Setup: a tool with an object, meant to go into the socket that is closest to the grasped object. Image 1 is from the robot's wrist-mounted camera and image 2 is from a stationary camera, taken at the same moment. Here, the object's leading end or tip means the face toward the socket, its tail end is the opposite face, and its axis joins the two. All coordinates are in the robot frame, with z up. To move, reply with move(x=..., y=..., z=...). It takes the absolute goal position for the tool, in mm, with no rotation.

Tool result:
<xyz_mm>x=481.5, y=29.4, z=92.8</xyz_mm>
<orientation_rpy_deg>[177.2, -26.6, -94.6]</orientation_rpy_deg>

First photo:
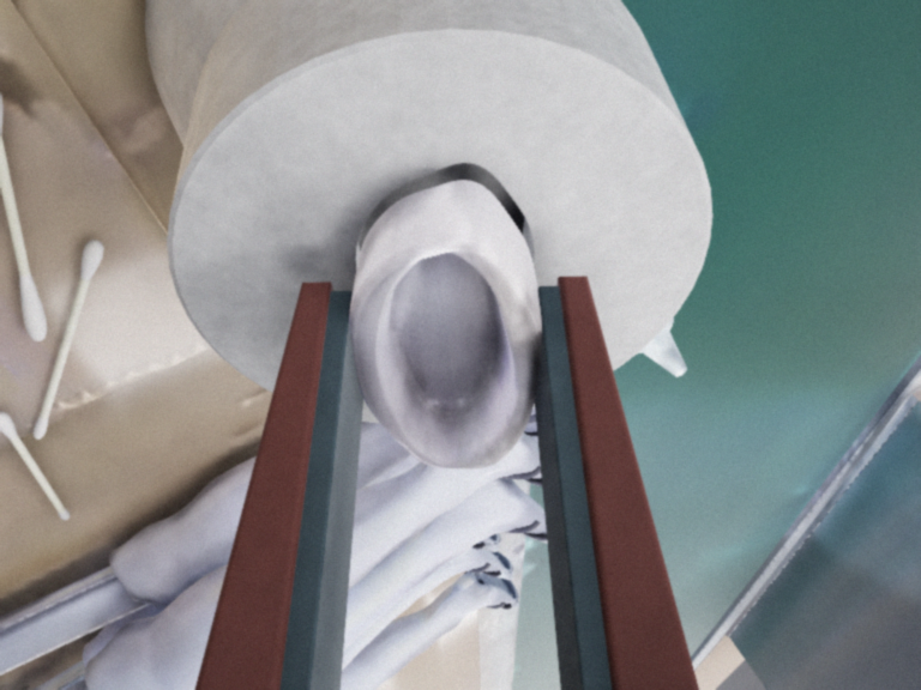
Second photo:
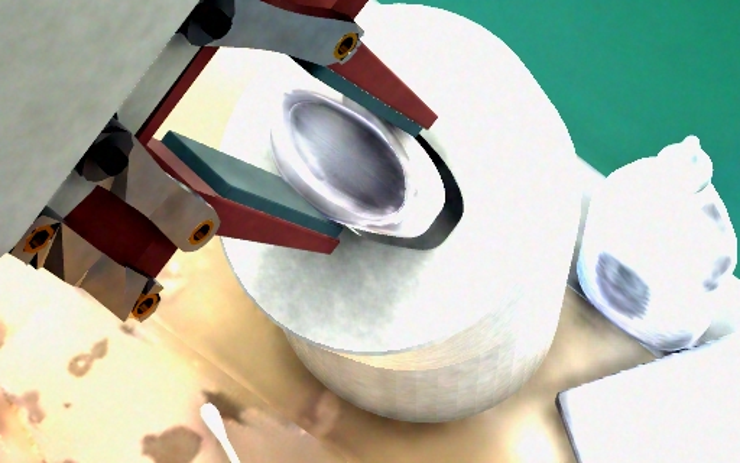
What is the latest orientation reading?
[177.2, -26.6, -94.6]
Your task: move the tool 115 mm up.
move(x=481.5, y=29.4, z=207.8)
